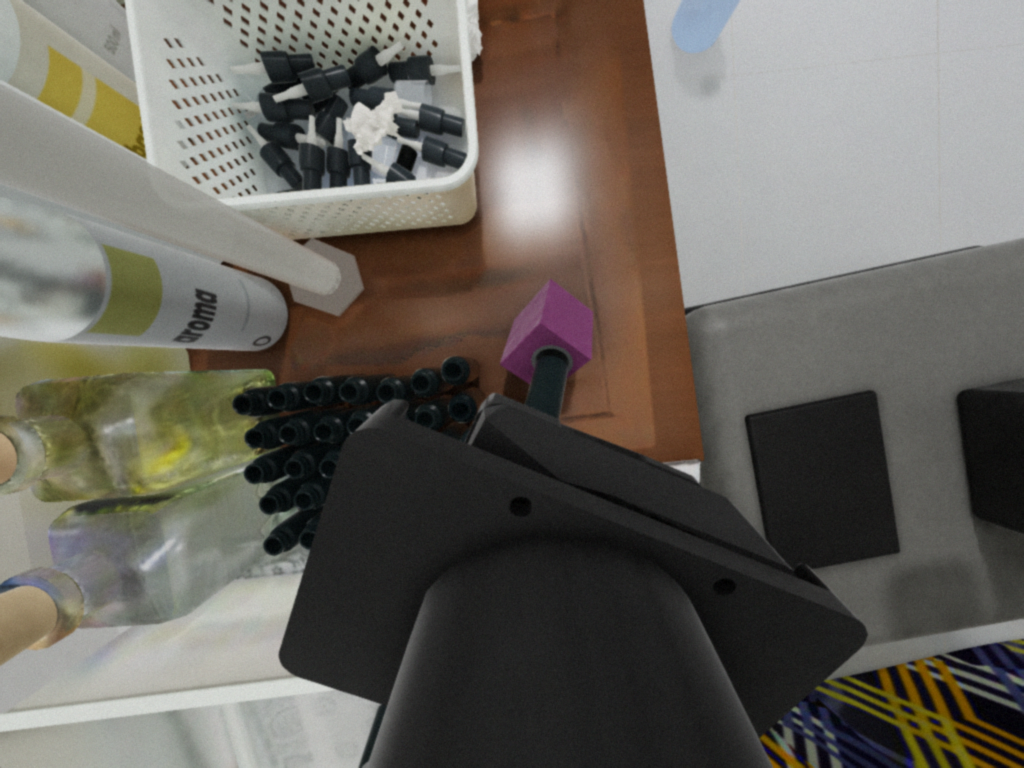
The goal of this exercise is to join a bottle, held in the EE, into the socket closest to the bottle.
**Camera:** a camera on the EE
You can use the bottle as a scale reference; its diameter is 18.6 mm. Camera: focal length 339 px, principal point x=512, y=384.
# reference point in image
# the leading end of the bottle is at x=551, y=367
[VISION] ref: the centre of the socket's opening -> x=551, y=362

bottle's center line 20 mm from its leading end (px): x=545, y=393
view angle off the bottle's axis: 44.5°
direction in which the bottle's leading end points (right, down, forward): [0.23, -0.72, 0.66]
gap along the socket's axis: 5.1 mm
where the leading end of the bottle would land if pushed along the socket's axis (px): x=552, y=361
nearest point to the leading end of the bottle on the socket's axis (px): x=550, y=367
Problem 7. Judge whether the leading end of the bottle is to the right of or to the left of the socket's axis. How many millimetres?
0.4 mm right
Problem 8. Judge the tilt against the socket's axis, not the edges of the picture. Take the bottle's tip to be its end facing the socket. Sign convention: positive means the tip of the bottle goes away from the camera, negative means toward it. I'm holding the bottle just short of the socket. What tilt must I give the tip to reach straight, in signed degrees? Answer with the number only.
3.8
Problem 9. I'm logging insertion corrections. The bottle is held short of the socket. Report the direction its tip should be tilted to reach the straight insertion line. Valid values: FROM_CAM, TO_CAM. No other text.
FROM_CAM
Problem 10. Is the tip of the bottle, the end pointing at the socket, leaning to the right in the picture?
Yes
